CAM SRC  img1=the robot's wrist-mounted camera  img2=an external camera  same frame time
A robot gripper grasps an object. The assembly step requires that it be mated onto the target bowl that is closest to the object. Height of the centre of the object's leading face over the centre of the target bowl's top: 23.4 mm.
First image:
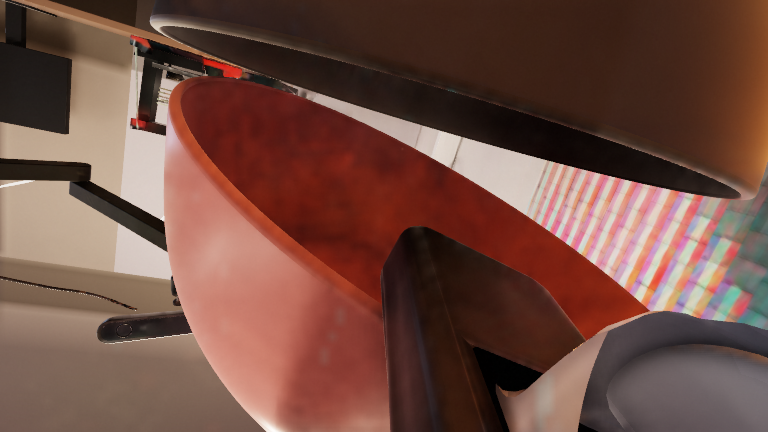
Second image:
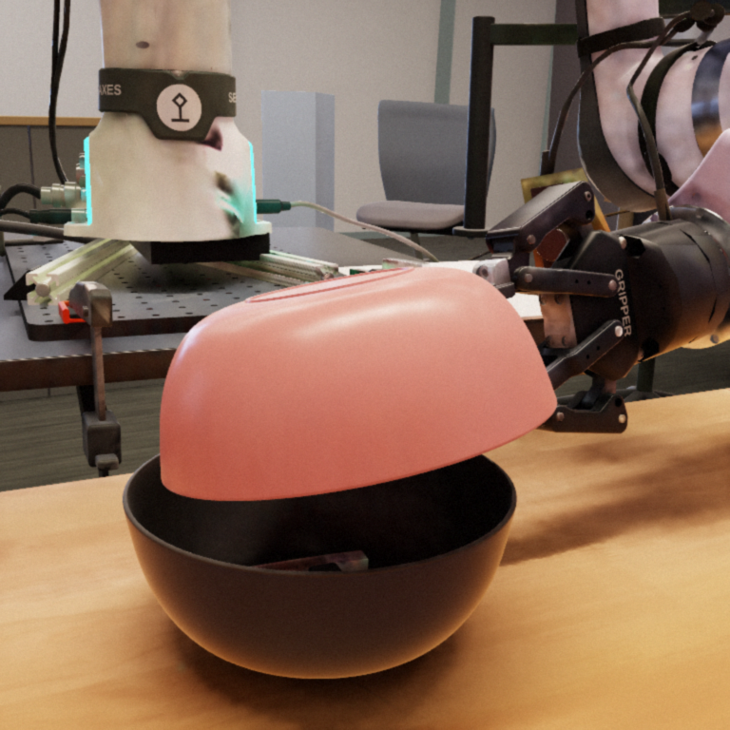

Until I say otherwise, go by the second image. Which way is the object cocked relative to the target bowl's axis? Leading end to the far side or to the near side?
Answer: near side
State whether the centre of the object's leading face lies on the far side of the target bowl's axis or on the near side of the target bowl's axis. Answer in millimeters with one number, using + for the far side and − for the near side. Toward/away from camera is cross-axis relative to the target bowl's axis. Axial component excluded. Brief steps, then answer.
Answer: The second image: leading end at (358, 433), target bowl at (321, 481)
The first image: leading end at (448, 196), target bowl at (433, 121)
Let g be the gap along the axis, d the offset away from the second image's camera, and s the offset to the right in the second image
s ≈ 16.0 mm
In the second image it looks 20.7 mm out along the axis: 0.93 g + 0.38 d - 0.01 s = 20.7
In the first image it looks 13.0 mm across the axis (right is positive): -0.71 d + 0.7 s = 13.0
Solving: g = 23.5 mm, d = -2.5 mm
Answer: -2.5
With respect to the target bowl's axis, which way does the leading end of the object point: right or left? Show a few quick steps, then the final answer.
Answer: Leading end at (358, 433)
50 mm back along its center line: (336, 320)
If it were straight, that would be at (360, 320)
The difference has a component of 23.7 px left
At about 2.38 px/mm, that's 23.7 / 2.38 = 10.0 mm
Its rear end leans asin(10.0 / 50) = 12° that way, so its leading end points right
Answer: right
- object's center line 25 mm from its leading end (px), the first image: (413, 252)
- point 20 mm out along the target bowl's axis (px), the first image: (417, 173)
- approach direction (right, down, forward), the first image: [0.28, -0.93, -0.25]
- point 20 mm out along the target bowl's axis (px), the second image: (322, 438)
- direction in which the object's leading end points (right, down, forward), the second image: [0.19, 0.97, 0.15]
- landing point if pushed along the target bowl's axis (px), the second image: (358, 484)
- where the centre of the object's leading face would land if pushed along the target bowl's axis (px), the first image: (471, 130)
